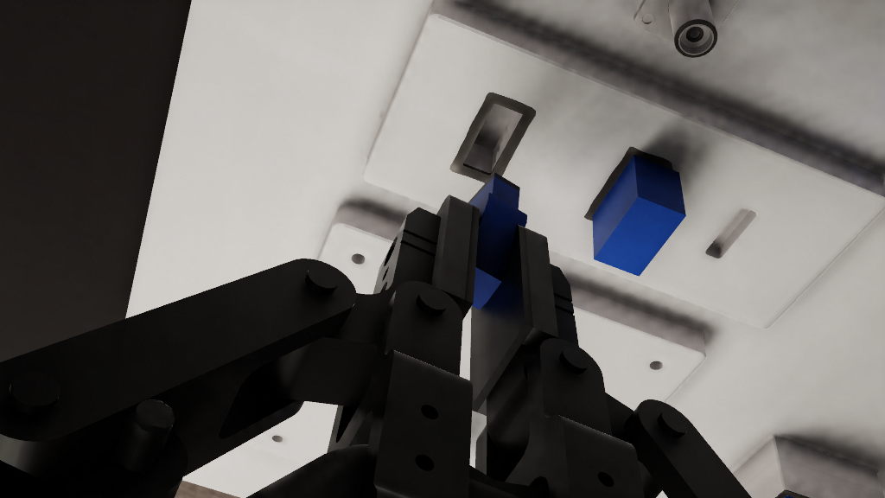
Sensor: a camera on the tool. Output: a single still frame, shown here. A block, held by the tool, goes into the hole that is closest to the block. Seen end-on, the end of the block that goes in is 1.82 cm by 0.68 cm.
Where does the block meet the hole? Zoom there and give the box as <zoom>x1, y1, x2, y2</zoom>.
<zoom>340, 70, 630, 360</zoom>
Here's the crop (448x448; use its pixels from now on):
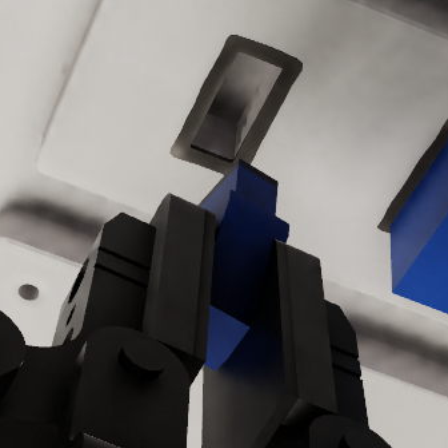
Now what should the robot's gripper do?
Roll the block 11° counterclockwise, as seen from its back end. Move the block 5 mm towards the camera. Then guide it straight in.
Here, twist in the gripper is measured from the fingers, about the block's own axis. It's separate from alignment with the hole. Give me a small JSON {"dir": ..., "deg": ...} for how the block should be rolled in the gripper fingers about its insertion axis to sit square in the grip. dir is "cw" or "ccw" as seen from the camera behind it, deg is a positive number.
{"dir": "ccw", "deg": 8}
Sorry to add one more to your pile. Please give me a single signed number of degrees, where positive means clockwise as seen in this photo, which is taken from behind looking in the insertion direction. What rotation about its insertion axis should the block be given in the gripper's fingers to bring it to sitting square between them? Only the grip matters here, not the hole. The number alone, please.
-8
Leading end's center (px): (222, 210)
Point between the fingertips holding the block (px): (208, 305)
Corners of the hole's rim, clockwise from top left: (238, 50), (284, 68), (232, 164), (188, 147)
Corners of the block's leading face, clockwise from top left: (239, 158), (278, 181), (207, 258), (169, 236)
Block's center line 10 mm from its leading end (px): (216, 254)
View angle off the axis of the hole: 35°
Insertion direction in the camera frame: [0.11, -0.66, 0.74]
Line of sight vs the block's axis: 39°
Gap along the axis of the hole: 18 mm
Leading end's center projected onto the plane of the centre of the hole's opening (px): (231, 135)
